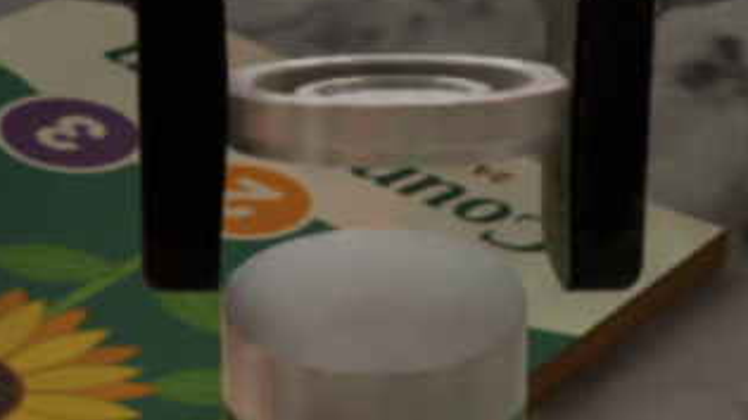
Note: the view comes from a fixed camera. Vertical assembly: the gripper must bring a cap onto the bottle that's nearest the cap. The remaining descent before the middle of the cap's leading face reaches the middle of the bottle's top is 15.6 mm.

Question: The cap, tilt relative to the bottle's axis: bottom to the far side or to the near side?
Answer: Near side
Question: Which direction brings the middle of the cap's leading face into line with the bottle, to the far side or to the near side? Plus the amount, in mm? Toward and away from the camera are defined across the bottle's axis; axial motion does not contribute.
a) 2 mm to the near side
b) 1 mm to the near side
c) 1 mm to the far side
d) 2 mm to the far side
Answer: a
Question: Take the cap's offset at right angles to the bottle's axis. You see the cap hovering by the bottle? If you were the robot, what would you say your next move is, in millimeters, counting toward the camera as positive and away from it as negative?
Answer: +2 mm
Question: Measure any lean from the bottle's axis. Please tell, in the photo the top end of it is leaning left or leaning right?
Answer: left
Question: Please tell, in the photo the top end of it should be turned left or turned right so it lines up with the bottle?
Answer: right
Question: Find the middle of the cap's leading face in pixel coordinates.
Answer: [395, 139]
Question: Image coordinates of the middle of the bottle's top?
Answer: [376, 297]
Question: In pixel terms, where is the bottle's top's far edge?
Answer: [377, 225]
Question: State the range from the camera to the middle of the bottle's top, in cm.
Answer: 25.8 cm
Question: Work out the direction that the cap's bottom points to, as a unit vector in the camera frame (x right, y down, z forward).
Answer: [-0.01, 0.98, 0.21]
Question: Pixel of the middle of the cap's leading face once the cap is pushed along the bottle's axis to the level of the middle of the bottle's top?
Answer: [393, 284]
